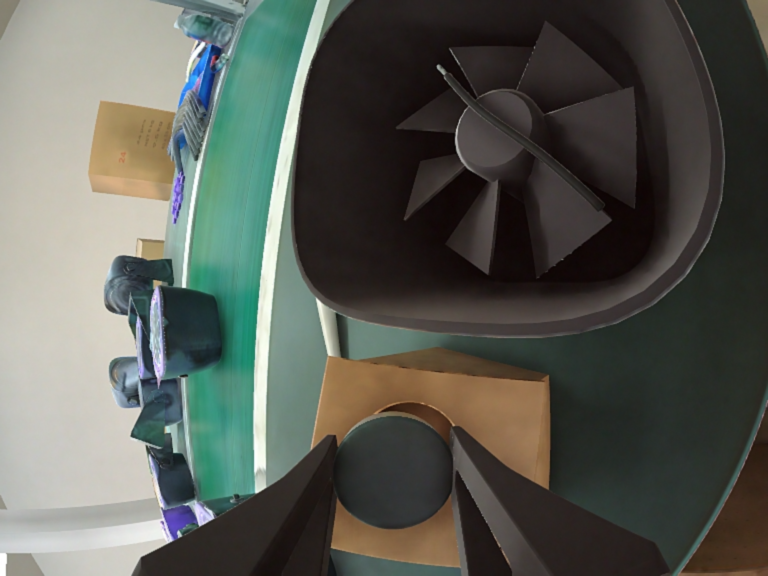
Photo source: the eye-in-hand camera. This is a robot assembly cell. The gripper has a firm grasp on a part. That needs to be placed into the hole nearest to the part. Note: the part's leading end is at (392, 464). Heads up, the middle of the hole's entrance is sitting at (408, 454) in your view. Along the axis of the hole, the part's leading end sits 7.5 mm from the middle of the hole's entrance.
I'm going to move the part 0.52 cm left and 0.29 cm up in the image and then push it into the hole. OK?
Not yet. That move goes the wrong way. Swing the part's back end 5° left and 7° up in the image, pivoting on its leading end. Shift the part 0.52 cm right and 0.29 cm up in the image. Then push it straight in.
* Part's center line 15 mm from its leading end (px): (393, 476)
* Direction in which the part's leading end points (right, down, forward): [0.01, 0.25, 0.97]
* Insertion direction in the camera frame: [0.10, 0.37, 0.92]
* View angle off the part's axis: 15°
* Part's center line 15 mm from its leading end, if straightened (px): (388, 470)
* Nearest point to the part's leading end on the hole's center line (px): (407, 456)
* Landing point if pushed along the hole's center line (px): (394, 461)
